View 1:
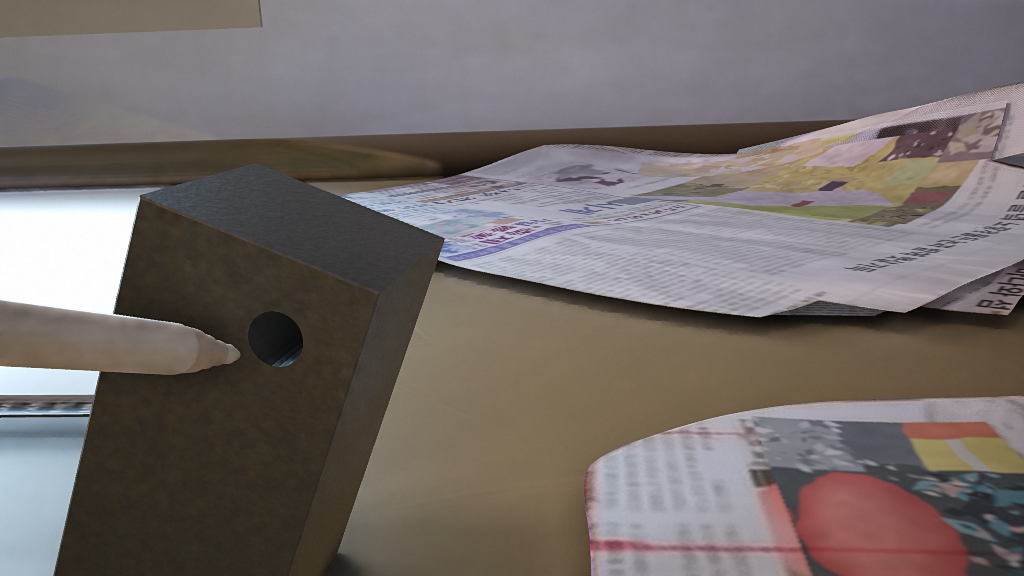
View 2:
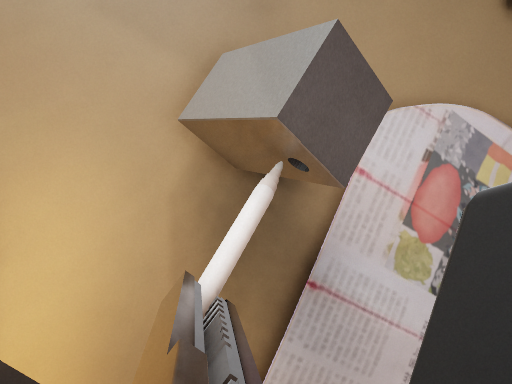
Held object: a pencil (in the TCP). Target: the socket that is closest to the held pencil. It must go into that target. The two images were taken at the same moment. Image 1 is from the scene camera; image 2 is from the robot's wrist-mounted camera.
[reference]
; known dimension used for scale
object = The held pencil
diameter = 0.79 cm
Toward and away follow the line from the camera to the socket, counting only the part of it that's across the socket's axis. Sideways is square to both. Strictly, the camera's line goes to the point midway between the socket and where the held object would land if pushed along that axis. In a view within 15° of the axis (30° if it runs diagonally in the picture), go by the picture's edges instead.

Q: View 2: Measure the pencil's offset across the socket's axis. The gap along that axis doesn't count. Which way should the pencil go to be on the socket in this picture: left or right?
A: right

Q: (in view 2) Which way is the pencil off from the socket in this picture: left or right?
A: left

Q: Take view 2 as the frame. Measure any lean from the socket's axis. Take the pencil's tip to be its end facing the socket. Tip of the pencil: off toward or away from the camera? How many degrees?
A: Away, 22°

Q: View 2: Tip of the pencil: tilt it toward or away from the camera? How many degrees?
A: Toward, 22°

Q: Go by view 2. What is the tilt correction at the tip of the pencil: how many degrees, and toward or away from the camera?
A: 22° toward the camera
